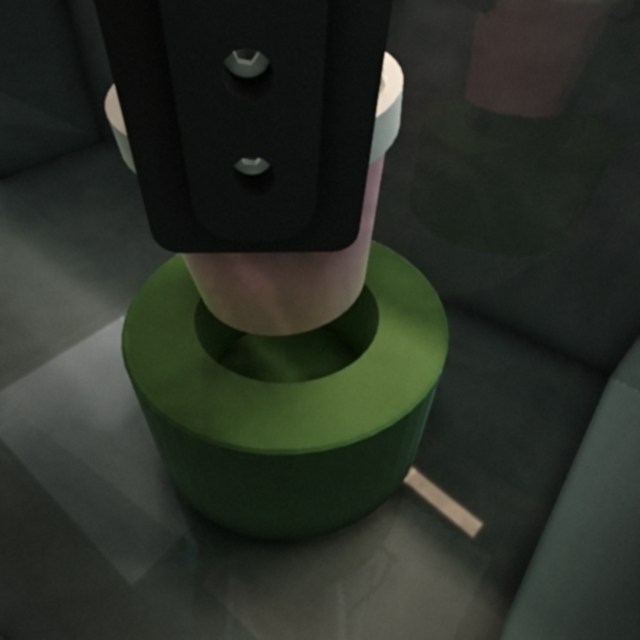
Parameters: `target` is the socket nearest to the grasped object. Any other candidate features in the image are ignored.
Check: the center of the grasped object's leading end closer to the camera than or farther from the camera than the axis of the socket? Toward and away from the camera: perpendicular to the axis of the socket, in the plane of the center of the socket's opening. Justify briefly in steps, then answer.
Bottom at (282, 272), socket at (287, 310)
Gap along the axis ≈ 9.5 mm
Pushed straight in, it lands at (283, 299)
Its miss has a component of 11.5 px farther from the camera
Scale that way ≈ 2.42 px/mm
Offset = 11.5 / 2.42 = 4.8 mm
So: farther
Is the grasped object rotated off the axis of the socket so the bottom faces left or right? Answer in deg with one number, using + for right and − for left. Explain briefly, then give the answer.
Bottom at (282, 272)
10 mm back along its center line: (278, 243)
If it were straight, that would be at (281, 242)
The difference has a component of 3.0 px left
At about 3.96 px/mm, that's 3.0 / 3.96 = 0.8 mm
Its upper end leans asin(0.8 / 10) = 5° that way, so its bottom points right
So: 5
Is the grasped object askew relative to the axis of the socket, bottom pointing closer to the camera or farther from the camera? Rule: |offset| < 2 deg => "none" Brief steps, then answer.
If it were straight, the grasped object would be seen about 51° from end-on
It's seen about 48° from end-on
Its upper end leans 51 - 48 = 3° closer to the camera, so its bottom points farther from the camera
So: farther
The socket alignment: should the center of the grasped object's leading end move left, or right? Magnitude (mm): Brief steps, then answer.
Bottom at (282, 272), socket at (287, 310)
Gap along the axis ≈ 9.5 mm
Pushed straight in, it lands at (283, 299)
Its miss has a component of 3.7 px left
Scale that way ≈ 3.6 px/mm
Offset = 3.7 / 3.6 = 1.0 mm
So: right, 1.0 mm
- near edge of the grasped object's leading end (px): (284, 335)
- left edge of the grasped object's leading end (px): (200, 279)
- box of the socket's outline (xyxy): [194, 255, 379, 383]
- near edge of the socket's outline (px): (290, 383)
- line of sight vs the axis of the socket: 47 deg
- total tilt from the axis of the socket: 6 deg
